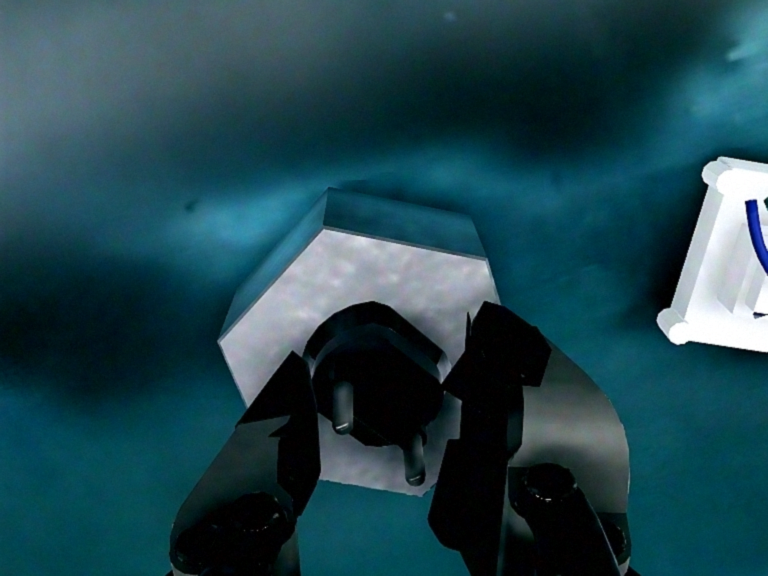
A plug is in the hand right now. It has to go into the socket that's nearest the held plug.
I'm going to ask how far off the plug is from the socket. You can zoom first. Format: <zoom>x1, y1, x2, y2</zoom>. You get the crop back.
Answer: <zoom>230, 230, 520, 520</zoom>
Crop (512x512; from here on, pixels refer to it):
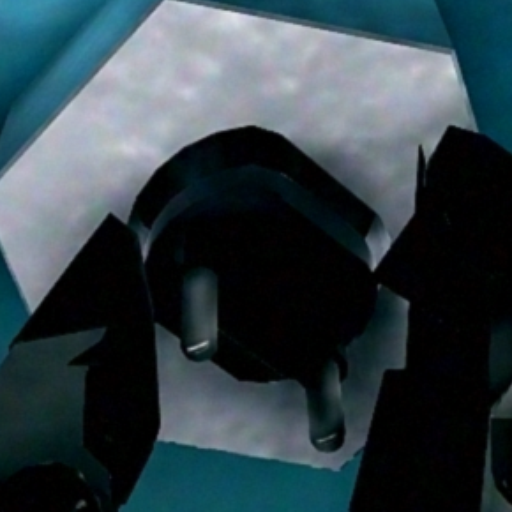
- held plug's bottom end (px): [258, 261]
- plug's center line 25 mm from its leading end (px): [264, 384]
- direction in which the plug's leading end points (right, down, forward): [-0.03, -0.45, 0.89]
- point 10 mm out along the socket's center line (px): [258, 286]
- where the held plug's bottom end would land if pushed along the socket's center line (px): [258, 249]
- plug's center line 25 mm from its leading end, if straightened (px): [261, 366]
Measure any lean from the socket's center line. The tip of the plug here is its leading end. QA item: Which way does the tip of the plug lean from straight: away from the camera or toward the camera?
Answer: The tip leans 5.3° toward the camera.
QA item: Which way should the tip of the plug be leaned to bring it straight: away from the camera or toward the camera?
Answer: The tip should be leaned 5.3° away from the camera.
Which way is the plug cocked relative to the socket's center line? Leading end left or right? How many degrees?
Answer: left, 0.5 degrees
